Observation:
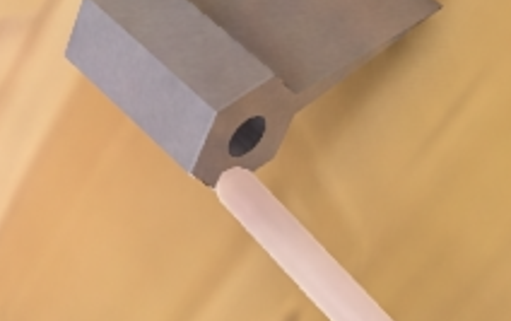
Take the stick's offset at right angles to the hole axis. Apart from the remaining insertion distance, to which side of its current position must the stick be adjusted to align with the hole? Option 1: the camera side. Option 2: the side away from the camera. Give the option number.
2

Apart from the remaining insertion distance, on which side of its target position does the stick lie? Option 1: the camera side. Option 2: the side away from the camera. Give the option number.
1

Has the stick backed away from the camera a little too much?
No

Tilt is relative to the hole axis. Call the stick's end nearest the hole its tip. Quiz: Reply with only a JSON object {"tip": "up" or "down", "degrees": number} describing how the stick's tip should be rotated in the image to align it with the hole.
{"tip": "down", "degrees": 4}

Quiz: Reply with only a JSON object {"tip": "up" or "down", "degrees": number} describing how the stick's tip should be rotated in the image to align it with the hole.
{"tip": "down", "degrees": 4}

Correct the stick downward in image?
No

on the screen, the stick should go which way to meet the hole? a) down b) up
b
